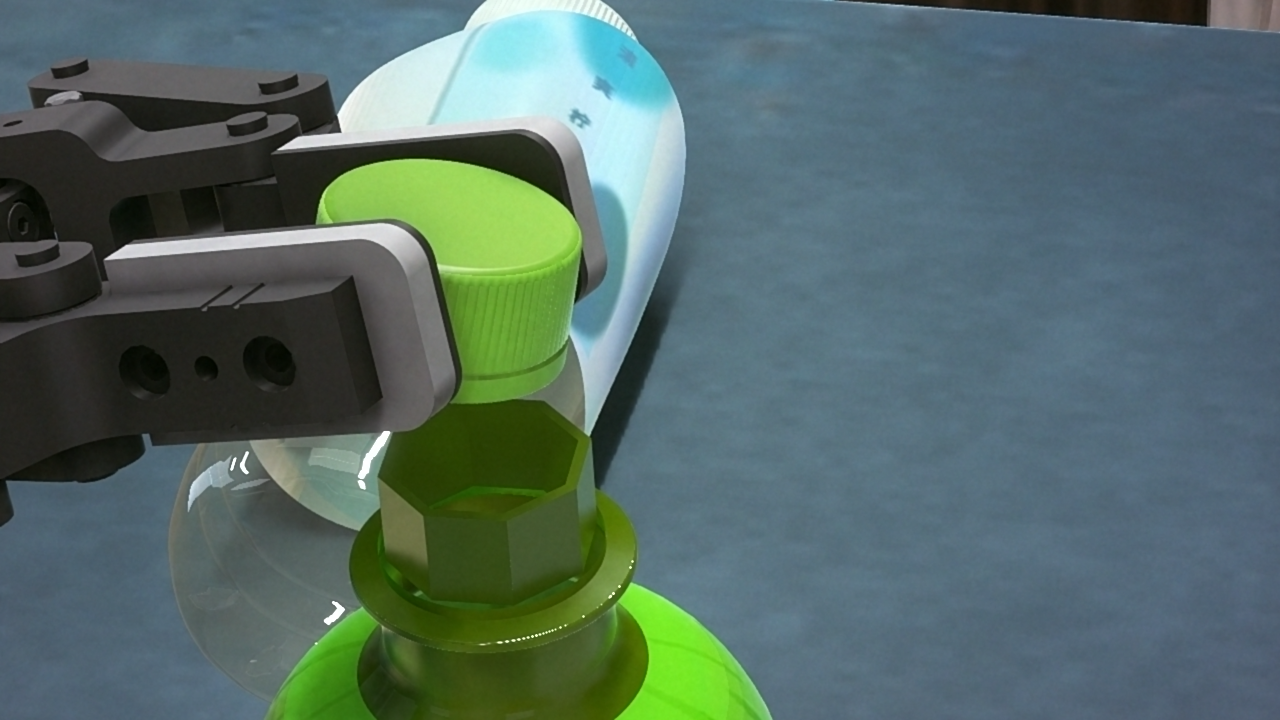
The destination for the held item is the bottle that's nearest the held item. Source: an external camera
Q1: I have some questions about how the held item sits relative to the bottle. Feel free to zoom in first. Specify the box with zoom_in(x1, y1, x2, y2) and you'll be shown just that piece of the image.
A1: zoom_in(110, 180, 600, 670)
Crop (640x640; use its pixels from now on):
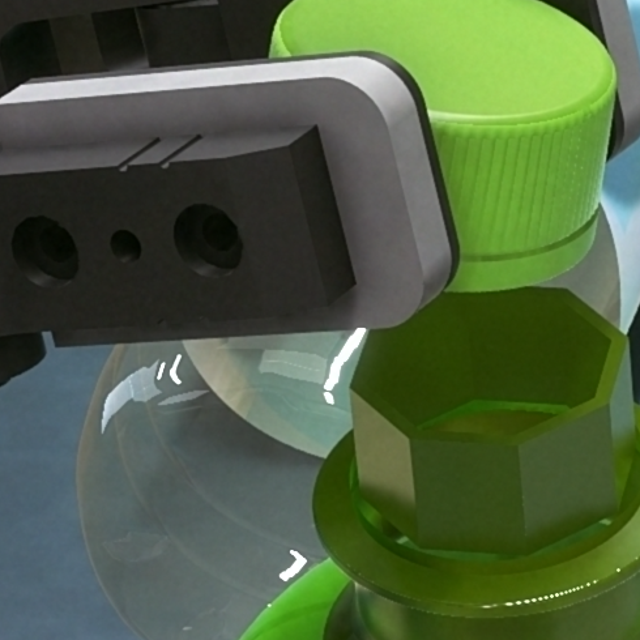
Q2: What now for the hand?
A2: Swing the held item's tail end 13.0° left and 7.3° to the near side, pivoting on its leading end. Shift the held item 4.6 mm right. Then guide it straight on.
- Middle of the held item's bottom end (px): (421, 208)
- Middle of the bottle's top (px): (488, 362)
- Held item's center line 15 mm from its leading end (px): (446, 52)
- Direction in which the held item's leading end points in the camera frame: [-0.16, 0.88, 0.45]
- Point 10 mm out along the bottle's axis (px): (480, 269)
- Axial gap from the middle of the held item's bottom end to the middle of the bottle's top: 16.7 mm
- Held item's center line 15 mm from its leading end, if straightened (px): (407, 62)
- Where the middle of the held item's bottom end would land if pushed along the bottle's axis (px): (436, 363)
